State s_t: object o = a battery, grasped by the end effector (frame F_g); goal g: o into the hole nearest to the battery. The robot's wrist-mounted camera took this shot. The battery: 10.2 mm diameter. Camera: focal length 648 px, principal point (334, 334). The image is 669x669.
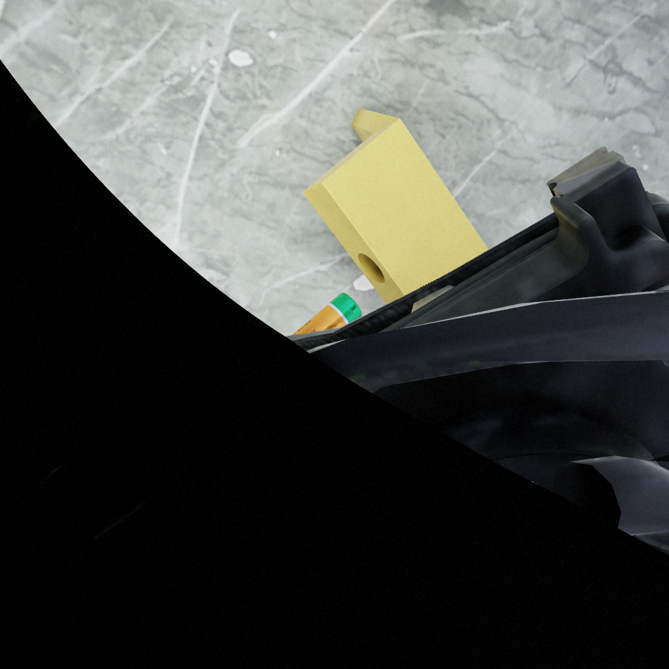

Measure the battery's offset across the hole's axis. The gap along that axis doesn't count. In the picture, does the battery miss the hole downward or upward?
It misses downward in the picture.
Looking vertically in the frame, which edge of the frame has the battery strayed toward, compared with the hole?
The bottom edge
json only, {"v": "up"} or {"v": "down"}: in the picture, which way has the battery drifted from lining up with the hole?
{"v": "down"}
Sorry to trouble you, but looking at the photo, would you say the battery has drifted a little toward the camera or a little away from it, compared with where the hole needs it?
toward
